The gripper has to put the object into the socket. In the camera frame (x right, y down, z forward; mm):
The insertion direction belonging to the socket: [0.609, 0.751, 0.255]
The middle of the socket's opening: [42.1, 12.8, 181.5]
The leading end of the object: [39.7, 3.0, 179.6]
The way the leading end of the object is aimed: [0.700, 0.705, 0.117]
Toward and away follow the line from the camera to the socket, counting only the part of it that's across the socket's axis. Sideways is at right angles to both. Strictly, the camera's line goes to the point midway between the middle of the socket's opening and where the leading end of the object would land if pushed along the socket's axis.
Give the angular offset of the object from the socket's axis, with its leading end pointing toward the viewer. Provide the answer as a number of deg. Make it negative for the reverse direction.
7

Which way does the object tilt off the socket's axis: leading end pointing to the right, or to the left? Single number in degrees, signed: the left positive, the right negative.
-7

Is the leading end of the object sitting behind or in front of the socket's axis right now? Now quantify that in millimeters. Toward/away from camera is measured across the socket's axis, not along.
1.1 mm behind

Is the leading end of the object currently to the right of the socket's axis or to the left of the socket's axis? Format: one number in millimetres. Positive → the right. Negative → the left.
4.2
